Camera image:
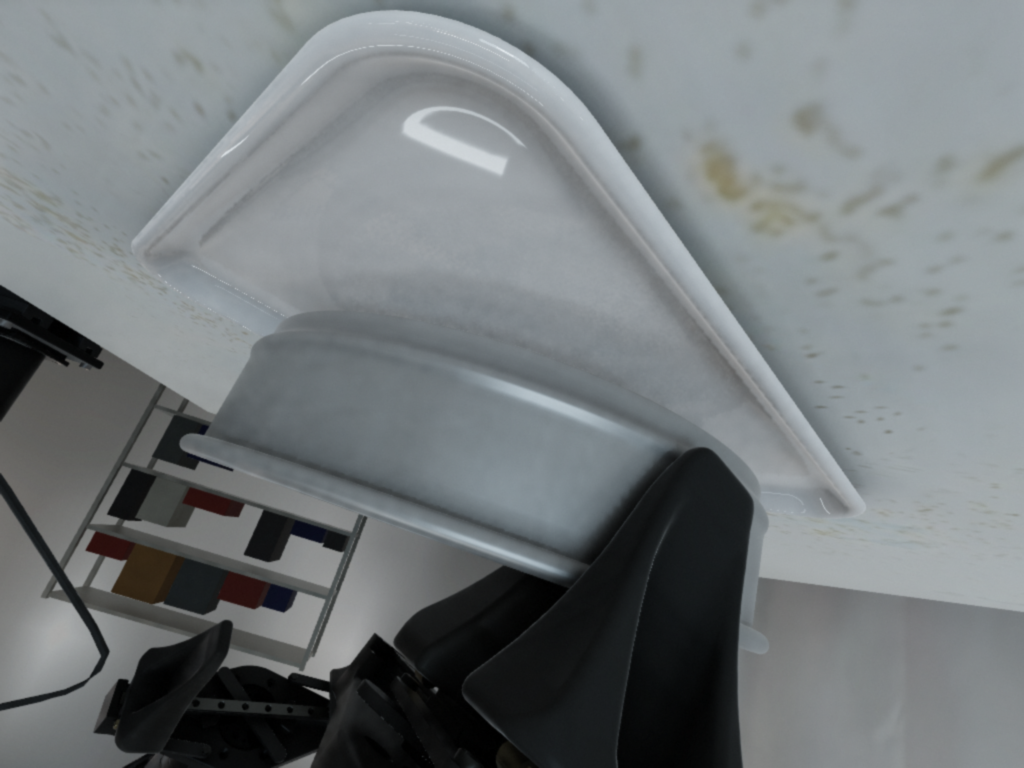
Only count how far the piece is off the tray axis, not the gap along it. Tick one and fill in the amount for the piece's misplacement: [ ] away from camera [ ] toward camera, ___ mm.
Away from camera, 11.3 mm
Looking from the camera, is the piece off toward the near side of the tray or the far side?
Far side
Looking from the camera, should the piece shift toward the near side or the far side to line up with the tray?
Near side
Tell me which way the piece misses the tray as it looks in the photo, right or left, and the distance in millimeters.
Left, 3.3 millimeters
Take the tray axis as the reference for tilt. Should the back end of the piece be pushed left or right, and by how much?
Right, 2°
